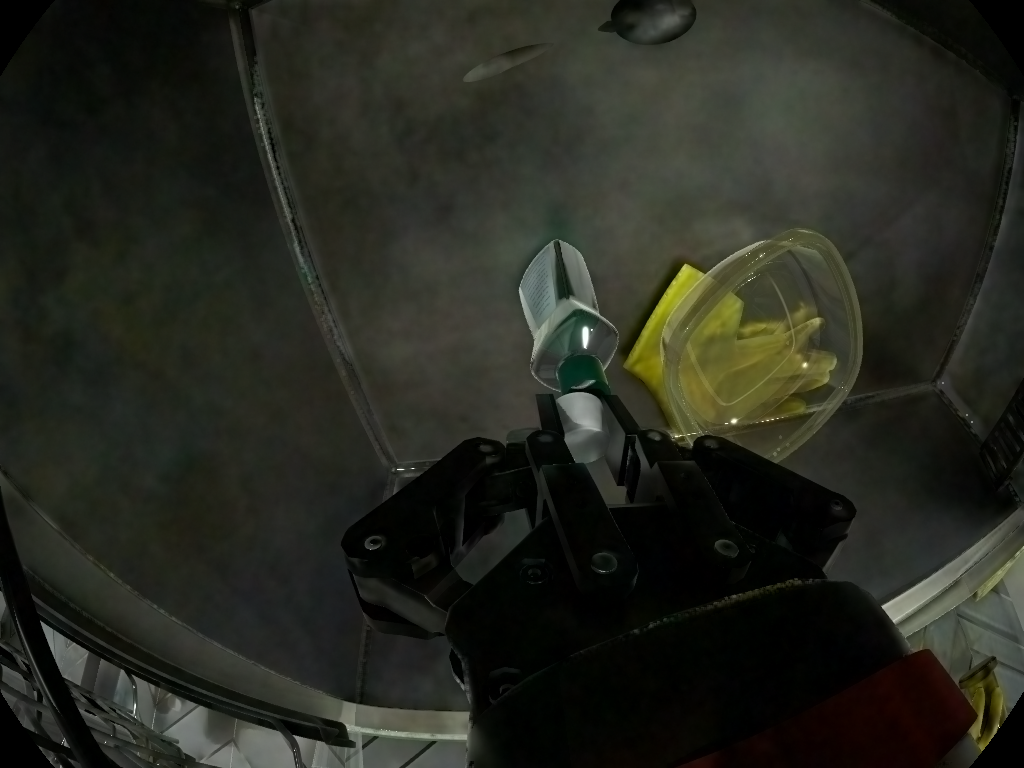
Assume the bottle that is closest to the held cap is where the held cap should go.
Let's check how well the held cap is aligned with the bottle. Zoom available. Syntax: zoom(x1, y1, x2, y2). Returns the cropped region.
zoom(510, 350, 630, 470)
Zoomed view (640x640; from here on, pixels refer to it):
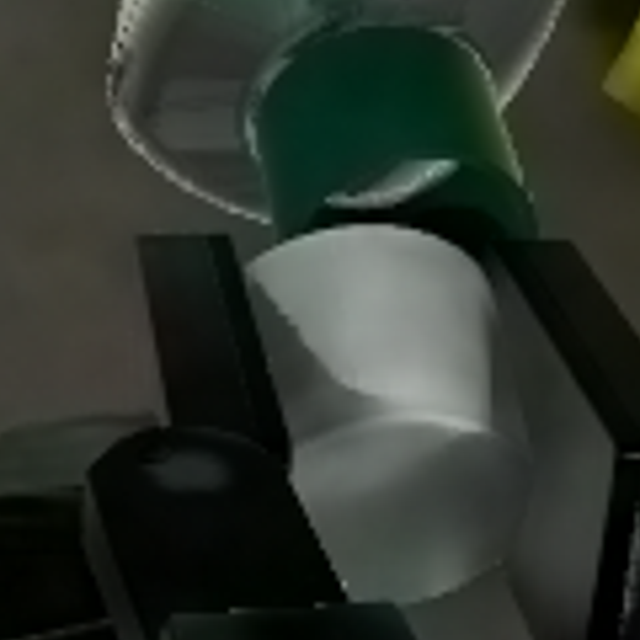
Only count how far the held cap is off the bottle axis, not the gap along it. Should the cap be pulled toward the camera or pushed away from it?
pulled
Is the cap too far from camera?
Yes
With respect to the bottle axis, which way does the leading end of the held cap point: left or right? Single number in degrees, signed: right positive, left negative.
2
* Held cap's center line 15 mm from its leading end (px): [377, 483]
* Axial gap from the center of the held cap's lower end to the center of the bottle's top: 0.44 cm
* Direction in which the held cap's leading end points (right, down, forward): [-0.04, -0.69, 0.72]
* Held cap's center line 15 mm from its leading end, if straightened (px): [380, 472]
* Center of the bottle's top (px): [411, 252]
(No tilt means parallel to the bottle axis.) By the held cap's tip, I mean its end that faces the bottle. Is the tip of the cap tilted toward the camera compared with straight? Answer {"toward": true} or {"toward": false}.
{"toward": true}
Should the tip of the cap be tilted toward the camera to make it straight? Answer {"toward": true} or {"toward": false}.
{"toward": false}
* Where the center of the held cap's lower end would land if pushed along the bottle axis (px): [338, 291]
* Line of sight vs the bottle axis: 43°
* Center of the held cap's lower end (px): [347, 329]
